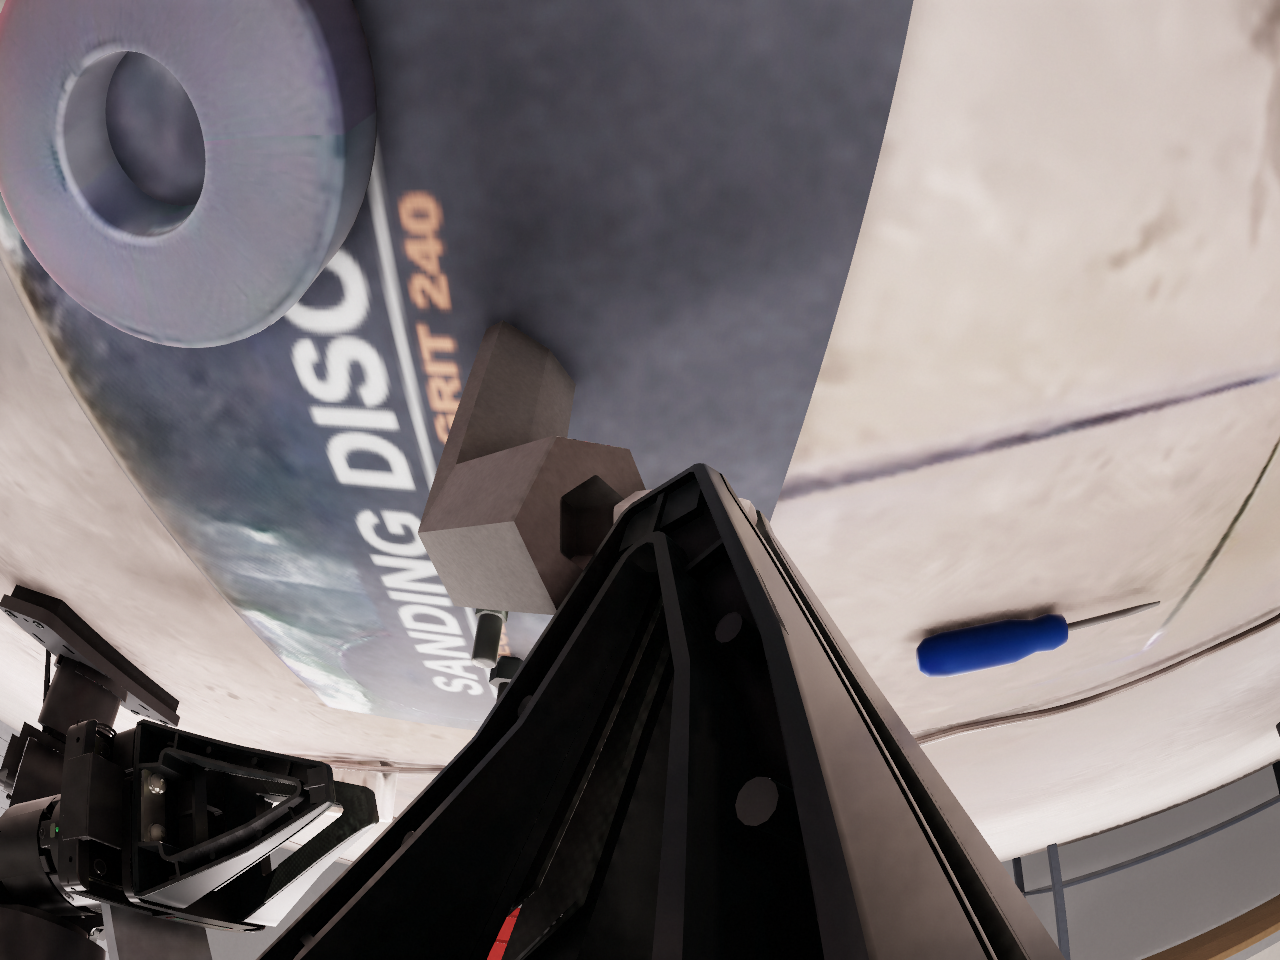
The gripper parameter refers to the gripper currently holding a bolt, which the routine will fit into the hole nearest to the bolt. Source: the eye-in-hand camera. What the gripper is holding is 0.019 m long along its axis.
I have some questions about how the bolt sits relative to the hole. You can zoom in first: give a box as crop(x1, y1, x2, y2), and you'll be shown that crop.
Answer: crop(520, 420, 750, 650)
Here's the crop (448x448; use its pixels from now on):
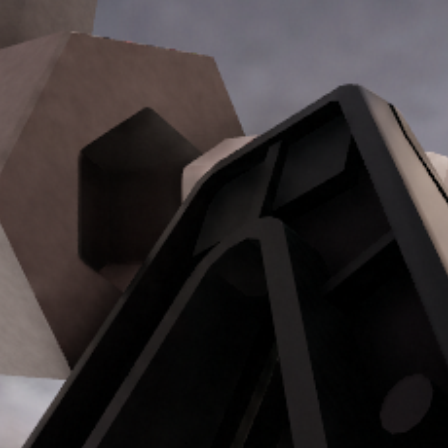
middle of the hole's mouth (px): [147, 207]
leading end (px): [220, 208]
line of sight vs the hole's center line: 41 degrees
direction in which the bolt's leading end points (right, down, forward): [-0.70, 0.10, 0.71]

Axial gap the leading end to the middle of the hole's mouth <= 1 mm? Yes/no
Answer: yes
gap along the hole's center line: 0 mm
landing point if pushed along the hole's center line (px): [218, 208]

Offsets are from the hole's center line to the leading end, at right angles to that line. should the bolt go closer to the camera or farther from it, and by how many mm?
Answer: closer to the camera, 7 mm

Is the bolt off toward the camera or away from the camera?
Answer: away from the camera

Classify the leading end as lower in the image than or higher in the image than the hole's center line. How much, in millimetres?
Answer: 1 mm lower
